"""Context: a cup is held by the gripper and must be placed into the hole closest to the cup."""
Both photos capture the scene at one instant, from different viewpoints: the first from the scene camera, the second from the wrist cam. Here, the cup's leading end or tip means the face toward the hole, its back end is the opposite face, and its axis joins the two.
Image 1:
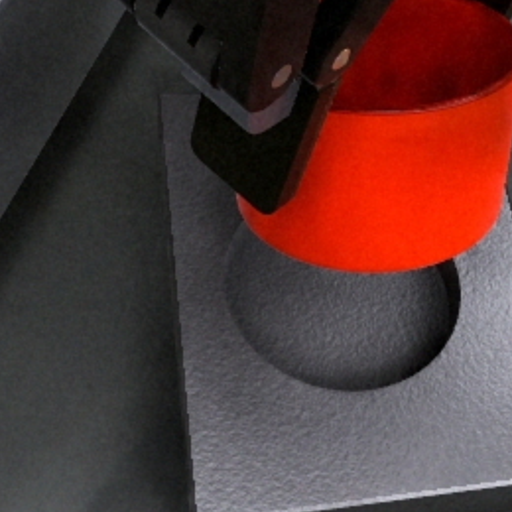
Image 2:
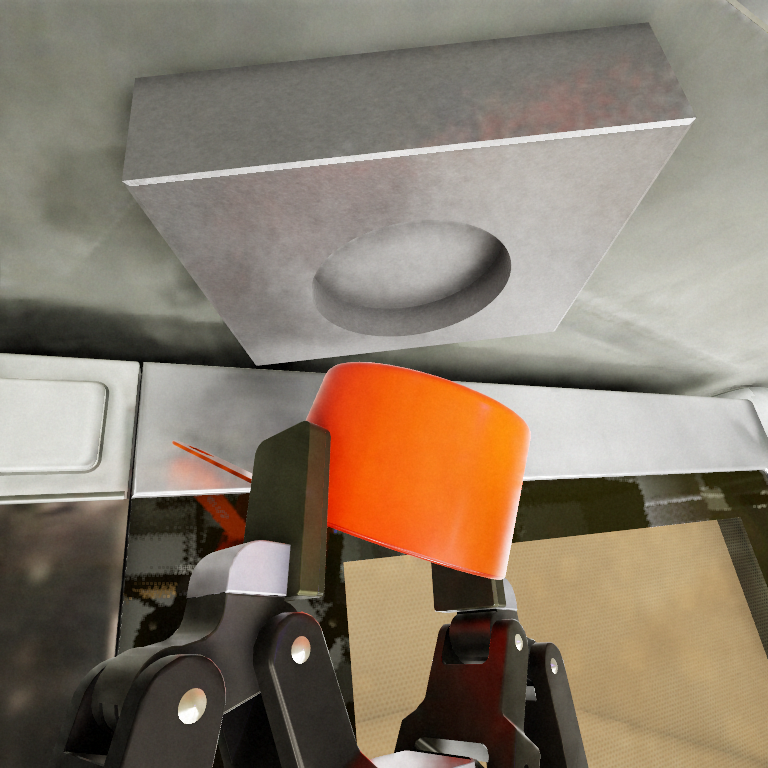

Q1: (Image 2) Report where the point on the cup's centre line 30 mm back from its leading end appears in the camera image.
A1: (395, 502)
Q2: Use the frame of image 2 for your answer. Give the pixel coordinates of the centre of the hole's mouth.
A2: (411, 289)
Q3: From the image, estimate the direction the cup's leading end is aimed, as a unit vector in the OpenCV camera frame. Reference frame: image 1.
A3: [-0.07, 0.75, 0.66]
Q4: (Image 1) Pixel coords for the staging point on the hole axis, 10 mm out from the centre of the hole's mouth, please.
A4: (351, 262)
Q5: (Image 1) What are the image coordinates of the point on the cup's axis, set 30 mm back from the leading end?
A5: (370, 79)
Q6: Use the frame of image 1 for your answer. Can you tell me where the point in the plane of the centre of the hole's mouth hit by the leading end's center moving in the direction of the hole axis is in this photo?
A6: (346, 279)
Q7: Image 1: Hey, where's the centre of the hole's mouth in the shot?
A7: (346, 280)
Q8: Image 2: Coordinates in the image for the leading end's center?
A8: (426, 402)
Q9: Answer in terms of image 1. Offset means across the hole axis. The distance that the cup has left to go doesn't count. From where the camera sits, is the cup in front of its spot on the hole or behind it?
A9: behind
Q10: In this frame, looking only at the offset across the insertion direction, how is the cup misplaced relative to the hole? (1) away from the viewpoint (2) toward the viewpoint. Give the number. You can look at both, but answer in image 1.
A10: 1
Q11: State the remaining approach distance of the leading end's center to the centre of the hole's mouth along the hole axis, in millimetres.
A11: 39 mm
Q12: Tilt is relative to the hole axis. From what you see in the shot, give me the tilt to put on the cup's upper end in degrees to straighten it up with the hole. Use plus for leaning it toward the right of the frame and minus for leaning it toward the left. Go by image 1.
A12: 15°
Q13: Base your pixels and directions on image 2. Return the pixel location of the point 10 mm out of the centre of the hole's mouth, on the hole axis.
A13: (415, 316)
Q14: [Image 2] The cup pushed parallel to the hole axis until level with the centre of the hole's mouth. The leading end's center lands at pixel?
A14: (409, 289)
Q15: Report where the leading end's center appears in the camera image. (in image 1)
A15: (371, 199)
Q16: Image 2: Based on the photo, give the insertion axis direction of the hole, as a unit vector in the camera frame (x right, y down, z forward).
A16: [-0.11, -0.92, 0.37]
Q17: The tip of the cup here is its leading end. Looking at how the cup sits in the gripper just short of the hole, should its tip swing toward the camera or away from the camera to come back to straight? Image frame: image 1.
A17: Its tip should swing 21° away from the camera.
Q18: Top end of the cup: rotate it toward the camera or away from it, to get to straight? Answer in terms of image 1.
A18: Toward
